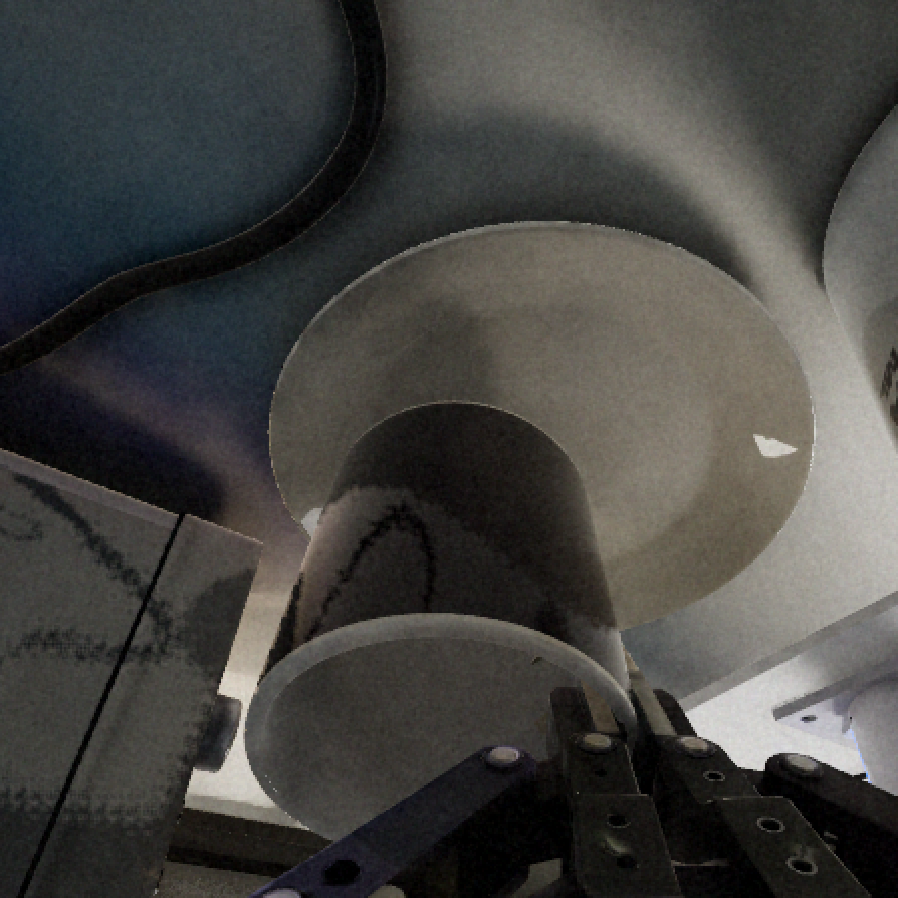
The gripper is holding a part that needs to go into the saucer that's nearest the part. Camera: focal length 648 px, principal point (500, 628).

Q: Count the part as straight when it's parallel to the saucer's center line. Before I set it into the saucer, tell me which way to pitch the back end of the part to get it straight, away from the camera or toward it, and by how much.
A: Away from the camera by 14°
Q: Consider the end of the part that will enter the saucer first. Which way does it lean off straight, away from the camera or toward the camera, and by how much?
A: Away from the camera, 14°
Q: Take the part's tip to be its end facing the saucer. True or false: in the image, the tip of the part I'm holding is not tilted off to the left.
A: False
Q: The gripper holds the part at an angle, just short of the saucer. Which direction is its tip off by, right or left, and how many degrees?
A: Left, 2 degrees
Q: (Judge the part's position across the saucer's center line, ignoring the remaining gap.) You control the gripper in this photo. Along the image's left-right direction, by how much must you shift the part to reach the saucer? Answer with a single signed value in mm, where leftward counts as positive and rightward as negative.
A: -25.7 mm
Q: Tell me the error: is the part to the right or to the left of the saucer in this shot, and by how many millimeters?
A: To the left, 25.7 millimeters
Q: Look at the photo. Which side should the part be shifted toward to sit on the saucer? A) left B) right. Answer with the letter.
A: B
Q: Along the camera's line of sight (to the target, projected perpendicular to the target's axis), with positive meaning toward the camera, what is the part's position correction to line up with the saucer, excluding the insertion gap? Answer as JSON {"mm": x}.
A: {"mm": -7.6}
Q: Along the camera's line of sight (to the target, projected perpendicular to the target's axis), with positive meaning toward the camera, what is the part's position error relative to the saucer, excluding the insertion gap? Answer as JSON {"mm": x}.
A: {"mm": 7.6}
